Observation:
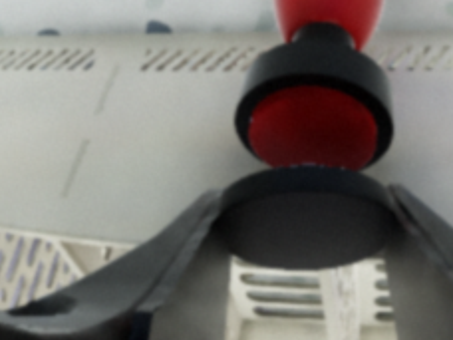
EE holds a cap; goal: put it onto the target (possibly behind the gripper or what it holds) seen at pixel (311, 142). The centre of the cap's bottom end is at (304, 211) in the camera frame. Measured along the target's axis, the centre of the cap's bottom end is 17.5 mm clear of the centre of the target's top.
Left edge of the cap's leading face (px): (216, 209)
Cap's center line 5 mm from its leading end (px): (305, 230)
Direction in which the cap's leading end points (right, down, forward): [-0.01, -0.72, 0.69]
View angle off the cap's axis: 62°
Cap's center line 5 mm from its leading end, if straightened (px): (302, 229)
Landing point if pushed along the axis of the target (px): (312, 150)
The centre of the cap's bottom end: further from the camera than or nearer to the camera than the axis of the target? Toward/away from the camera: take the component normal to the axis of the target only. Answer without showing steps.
Further
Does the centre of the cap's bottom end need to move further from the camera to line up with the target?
No
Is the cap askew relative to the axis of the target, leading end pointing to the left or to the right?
Left
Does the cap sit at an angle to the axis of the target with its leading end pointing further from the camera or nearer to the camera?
Nearer
